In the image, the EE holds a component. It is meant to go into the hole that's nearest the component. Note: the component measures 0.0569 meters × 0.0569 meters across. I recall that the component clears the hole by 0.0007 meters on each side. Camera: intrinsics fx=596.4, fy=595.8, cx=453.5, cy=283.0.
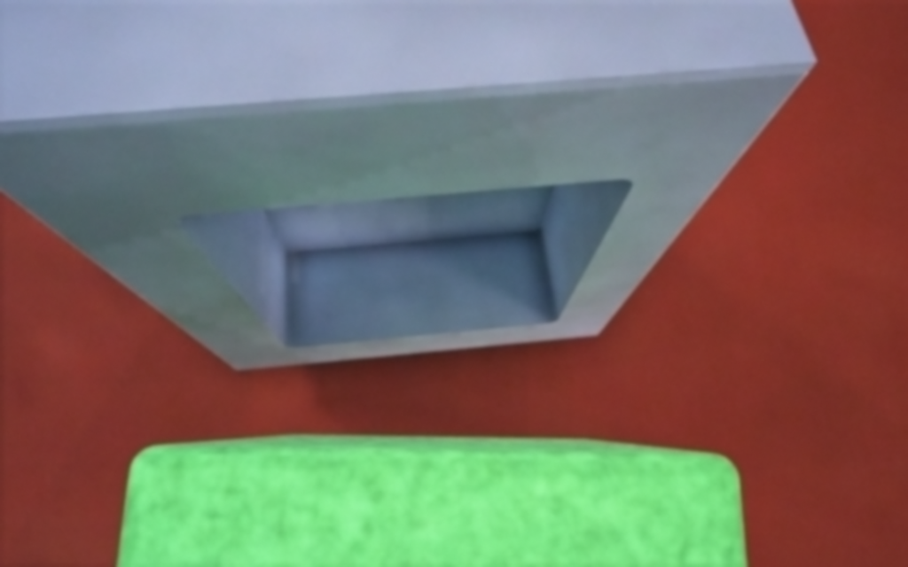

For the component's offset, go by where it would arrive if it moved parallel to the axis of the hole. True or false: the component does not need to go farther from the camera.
False
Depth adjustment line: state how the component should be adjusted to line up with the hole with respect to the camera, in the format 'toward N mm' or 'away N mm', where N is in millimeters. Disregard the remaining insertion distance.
away 9.6 mm
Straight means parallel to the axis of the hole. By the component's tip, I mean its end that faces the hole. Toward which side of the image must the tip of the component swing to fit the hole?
Left
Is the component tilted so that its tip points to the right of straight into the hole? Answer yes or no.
yes
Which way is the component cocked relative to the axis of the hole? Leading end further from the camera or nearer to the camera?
Nearer
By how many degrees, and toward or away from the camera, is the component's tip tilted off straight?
9 degrees, toward the camera.
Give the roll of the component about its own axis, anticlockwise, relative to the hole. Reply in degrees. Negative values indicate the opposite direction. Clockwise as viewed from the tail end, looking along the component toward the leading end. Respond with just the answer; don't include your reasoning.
0
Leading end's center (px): (439, 441)
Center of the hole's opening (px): (418, 284)
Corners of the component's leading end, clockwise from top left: (126, 446), (285, 434), (593, 439), (743, 455)
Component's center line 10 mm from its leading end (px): (437, 518)
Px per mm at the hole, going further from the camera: 2.2
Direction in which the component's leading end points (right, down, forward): [0.01, -0.97, 0.23]
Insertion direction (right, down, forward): [-0.11, -0.92, 0.37]
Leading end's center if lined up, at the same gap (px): (433, 450)
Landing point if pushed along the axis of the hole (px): (422, 260)
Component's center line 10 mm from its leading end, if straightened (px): (446, 518)
